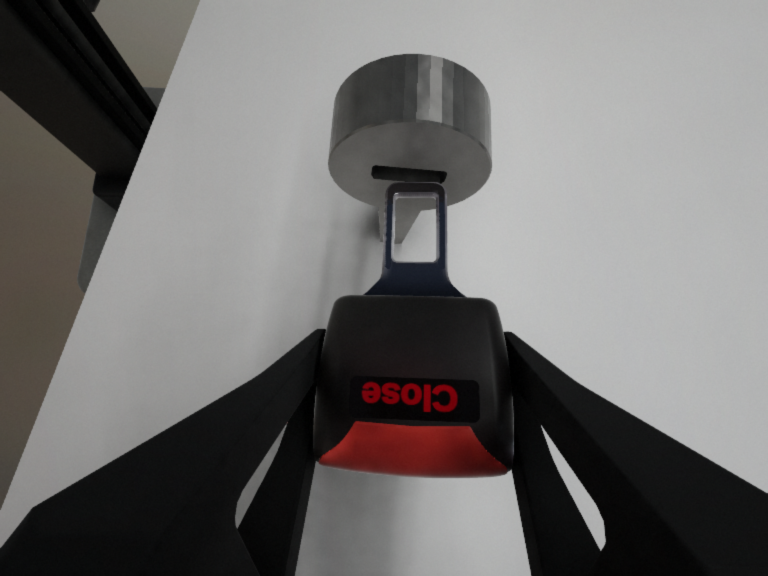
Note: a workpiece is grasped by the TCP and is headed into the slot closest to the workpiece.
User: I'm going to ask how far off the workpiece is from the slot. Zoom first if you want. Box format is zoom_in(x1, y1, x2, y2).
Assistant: zoom_in(280, 100, 600, 420)
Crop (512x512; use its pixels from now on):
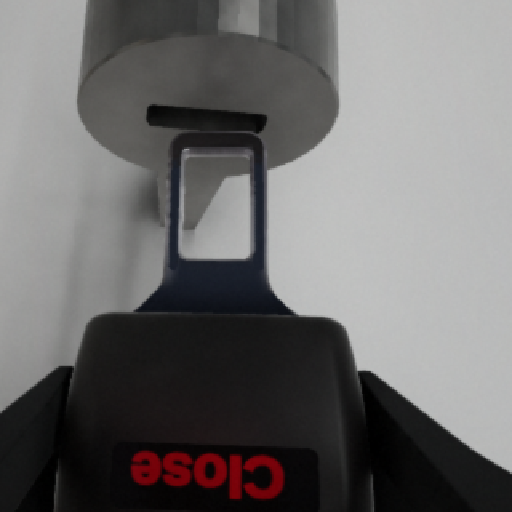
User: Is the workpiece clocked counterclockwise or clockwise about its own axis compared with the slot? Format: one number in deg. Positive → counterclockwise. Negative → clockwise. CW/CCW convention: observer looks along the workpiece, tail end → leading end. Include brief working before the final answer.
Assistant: Across its leading end, its midline runs from (174, 133) to (261, 133)
Matched to the slot, that would run from (174, 130) to (260, 137)
So it's rolled about 8° counterclockwise
=> 8
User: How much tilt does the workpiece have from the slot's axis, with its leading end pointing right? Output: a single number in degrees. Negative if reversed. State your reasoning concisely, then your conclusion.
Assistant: Leading end at (217, 133)
50 mm back along its center line: (213, 373)
If it were straight, that would be at (209, 375)
The difference has a component of 3.4 px right
At about 5.49 px/mm, that's 3.4 / 5.49 = 0.6 mm
Its tail end leans asin(0.6 / 50) = 1° that way, so its leading end points left
=> -1
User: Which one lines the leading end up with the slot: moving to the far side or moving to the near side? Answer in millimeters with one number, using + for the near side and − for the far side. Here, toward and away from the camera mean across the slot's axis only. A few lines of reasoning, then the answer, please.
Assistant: Leading end at (217, 133), slot at (206, 120)
Gap along the axis ≈ 5.1 mm
Pushed straight in, it lands at (218, 111)
Its miss has a component of 9.2 px to the near side
Scale that way ≈ 2.61 px/mm
Offset = 9.2 / 2.61 = 3.5 mm
=> -3.5
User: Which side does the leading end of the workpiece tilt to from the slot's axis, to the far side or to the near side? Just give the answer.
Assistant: Far side
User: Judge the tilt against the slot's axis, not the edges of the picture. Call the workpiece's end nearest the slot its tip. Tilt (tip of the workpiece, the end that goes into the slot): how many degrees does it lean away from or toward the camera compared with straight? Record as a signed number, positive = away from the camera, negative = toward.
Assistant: 3°
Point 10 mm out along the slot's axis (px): (204, 162)
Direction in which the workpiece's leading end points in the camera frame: [0.04, -0.95, 0.31]
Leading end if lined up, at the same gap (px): (205, 142)
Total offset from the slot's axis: 4.4 mm
